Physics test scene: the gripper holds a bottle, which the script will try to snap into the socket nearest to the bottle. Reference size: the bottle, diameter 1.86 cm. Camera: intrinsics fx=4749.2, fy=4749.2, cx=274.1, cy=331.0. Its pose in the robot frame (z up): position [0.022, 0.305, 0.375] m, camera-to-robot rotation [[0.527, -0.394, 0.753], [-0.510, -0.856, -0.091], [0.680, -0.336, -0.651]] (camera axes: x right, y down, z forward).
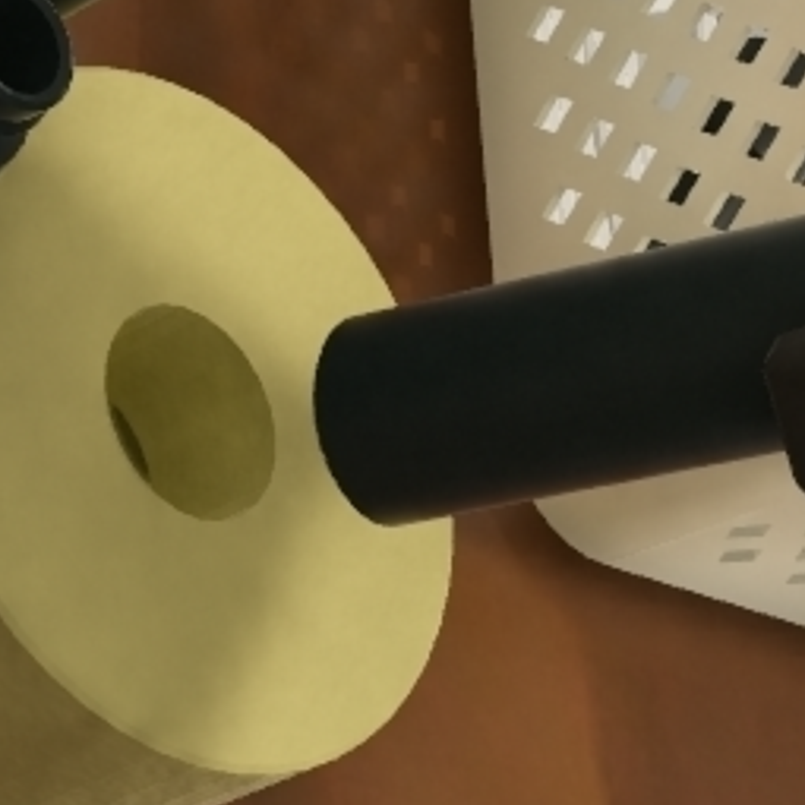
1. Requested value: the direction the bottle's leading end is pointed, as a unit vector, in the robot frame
[-0.08, 0.21, -0.98]

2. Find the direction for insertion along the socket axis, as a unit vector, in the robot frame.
[0.00, 0.00, -1.00]

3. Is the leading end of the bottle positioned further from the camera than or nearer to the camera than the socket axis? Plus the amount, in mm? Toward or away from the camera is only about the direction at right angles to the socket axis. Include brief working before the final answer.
Leading end at (369, 422), socket at (191, 412)
Gap along the axis ≈ 25.9 mm
Pushed straight in, it lands at (171, 514)
Its miss has a component of 62.7 px nearer to the camera
Scale that way ≈ 7.38 px/mm
Offset = 62.7 / 7.38 = 8.5 mm
=> Nearer, 8.5 mm

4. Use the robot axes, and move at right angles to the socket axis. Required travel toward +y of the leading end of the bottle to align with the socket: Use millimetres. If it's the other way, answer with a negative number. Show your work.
Move toward the bottom of the picture ≈ -7.7 mm, along [-0.14, -0.99, 0.00]
Move further from the camera ≈ 8.5 mm, along [0.99, -0.14, 0.00]
y: -7.7 × -0.99 + 8.5 × -0.14 = 6.4 mm
=> 6.4

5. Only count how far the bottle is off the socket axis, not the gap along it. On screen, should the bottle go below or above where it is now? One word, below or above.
above

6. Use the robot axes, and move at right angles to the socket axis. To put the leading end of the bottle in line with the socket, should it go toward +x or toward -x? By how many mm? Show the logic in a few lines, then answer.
Move toward the bottom of the picture ≈ -7.7 mm, along [-0.14, -0.99, 0.00]
Move further from the camera ≈ 8.5 mm, along [0.99, -0.14, 0.00]
x: -7.7 × -0.14 + 8.5 × 0.99 = 9.5 mm
=> +x, 9.5 mm

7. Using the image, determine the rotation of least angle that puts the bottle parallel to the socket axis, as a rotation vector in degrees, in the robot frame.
[-12, -5, 0]

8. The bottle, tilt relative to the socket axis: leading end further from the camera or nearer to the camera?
Nearer

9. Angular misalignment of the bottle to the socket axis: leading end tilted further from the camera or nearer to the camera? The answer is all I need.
Nearer

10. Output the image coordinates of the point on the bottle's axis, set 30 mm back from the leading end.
(663, 360)

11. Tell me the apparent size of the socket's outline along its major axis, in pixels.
231 px

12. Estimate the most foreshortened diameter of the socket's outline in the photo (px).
154 px

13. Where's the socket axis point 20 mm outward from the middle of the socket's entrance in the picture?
(341, 339)

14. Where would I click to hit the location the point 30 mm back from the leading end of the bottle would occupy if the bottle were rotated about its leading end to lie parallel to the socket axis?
(619, 305)
